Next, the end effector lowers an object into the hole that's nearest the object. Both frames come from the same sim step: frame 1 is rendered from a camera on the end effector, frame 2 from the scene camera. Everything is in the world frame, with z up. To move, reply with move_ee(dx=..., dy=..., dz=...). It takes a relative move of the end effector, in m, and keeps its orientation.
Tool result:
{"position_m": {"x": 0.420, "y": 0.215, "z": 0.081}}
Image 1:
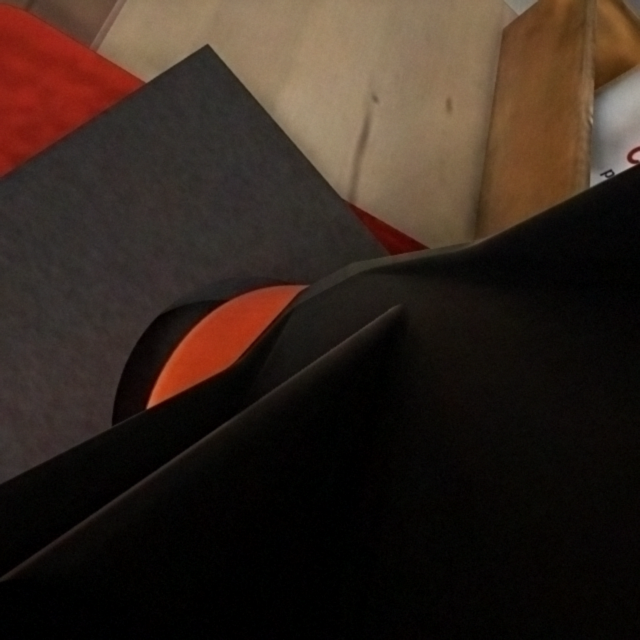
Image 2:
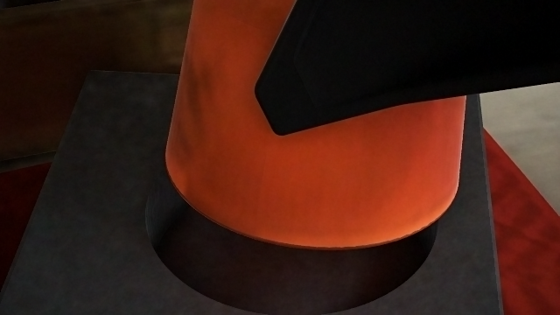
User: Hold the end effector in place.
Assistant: move_ee(dx=0.000, dy=0.000, dz=0.000)
